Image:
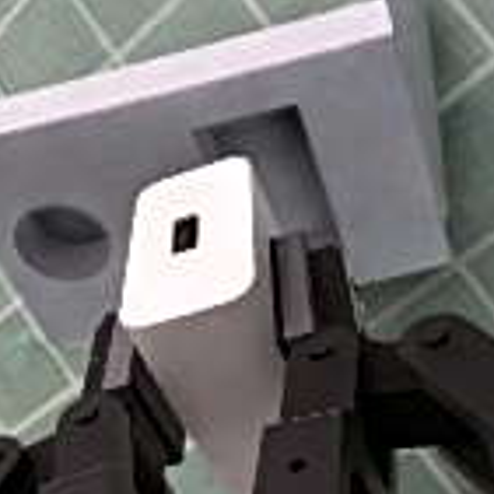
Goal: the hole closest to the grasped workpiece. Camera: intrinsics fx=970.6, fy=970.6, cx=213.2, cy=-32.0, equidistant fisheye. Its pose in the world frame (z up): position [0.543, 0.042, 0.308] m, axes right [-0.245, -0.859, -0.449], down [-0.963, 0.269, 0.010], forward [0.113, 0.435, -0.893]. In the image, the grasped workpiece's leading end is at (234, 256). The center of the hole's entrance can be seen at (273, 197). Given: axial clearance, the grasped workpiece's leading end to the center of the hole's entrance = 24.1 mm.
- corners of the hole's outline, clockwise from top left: (191, 129), (297, 103), (348, 258), (252, 280)
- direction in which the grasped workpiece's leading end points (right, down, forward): [0.01, -0.31, 0.95]
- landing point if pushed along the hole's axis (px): (237, 194)
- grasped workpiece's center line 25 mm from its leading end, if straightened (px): (230, 333)
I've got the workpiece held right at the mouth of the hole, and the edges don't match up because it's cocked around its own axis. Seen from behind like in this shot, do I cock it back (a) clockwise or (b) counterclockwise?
a
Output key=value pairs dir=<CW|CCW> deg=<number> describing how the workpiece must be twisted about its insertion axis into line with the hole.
dir=CW deg=4
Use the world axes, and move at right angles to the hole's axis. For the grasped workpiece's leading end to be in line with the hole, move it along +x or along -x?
-x
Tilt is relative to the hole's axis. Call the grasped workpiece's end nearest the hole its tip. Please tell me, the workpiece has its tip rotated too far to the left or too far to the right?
Too far to the left.
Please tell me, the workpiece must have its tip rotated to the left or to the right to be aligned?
To the right.
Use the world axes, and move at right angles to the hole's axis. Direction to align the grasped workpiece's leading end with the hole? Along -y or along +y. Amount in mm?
7.4 mm -y
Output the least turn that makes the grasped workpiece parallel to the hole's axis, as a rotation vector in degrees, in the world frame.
[-3, -3, -3]
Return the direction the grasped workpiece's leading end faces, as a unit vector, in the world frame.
[0.40, 0.32, -0.86]
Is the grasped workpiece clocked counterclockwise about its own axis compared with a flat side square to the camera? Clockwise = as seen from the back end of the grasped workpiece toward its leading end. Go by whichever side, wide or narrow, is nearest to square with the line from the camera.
yes
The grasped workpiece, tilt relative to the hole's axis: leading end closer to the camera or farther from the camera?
farther
